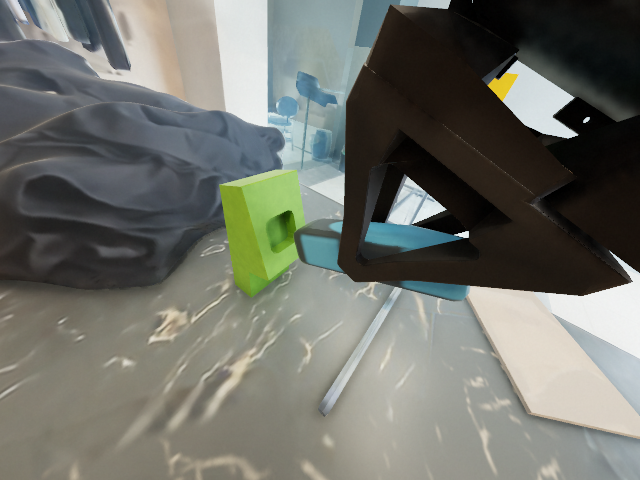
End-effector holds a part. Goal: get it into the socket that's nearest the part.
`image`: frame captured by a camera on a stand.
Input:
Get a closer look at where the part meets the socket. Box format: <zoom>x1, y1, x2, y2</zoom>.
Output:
<zoom>230, 120, 440, 330</zoom>
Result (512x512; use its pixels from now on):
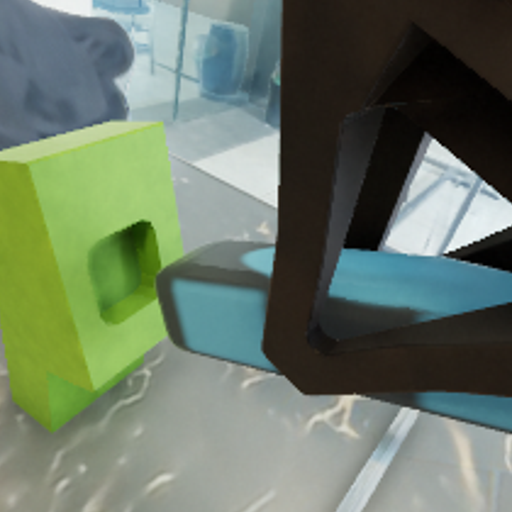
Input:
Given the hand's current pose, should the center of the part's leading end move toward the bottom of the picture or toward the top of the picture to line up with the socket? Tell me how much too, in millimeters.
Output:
1.5 mm up
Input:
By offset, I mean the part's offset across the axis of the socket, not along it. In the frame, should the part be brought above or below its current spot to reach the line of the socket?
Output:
Above
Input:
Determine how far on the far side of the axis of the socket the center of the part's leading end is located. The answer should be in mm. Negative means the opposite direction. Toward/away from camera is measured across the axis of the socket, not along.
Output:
+5.1
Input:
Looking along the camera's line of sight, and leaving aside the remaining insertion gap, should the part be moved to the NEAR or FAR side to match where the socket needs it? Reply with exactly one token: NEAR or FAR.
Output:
NEAR
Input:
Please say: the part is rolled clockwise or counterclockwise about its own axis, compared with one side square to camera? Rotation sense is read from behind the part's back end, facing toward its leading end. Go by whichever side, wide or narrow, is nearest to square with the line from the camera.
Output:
Counterclockwise
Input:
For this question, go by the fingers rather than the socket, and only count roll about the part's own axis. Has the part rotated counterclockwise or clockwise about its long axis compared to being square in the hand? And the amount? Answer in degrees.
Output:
0 degrees
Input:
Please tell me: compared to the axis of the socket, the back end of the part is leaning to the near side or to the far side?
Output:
Near side
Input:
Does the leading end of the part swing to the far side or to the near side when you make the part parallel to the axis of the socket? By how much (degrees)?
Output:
4 degrees to the near side
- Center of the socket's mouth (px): (129, 272)
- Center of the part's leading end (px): (184, 292)
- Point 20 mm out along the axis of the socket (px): (181, 285)
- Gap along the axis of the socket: 17.7 mm
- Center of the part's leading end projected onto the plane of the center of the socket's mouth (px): (139, 280)
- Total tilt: 5 degrees
